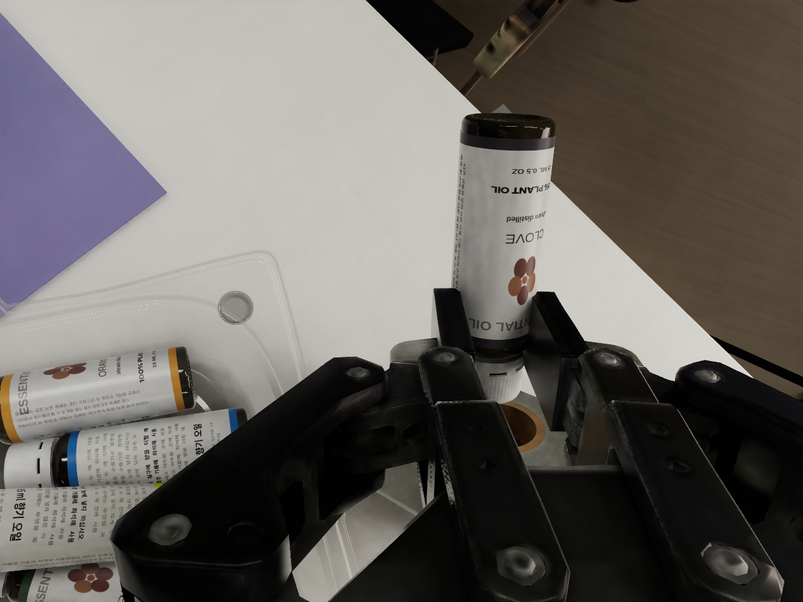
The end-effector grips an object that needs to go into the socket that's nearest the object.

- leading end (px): [484, 386]
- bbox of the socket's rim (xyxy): [460, 403, 536, 447]
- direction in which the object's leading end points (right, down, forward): [-0.02, 0.92, 0.39]
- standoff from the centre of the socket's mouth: 18.3 mm
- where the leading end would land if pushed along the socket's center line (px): [478, 436]
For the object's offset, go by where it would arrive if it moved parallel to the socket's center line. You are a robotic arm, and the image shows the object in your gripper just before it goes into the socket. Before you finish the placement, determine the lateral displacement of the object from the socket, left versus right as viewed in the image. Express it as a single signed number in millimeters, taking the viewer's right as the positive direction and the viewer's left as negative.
-5.6 mm
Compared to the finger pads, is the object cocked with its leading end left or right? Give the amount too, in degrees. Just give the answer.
0 degrees
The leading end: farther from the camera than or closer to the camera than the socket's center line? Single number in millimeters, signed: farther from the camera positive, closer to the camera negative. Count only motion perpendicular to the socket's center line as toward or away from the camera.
-8.3
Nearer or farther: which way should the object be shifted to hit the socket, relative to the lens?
Farther
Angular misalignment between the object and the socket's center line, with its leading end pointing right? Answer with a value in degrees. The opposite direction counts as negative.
1
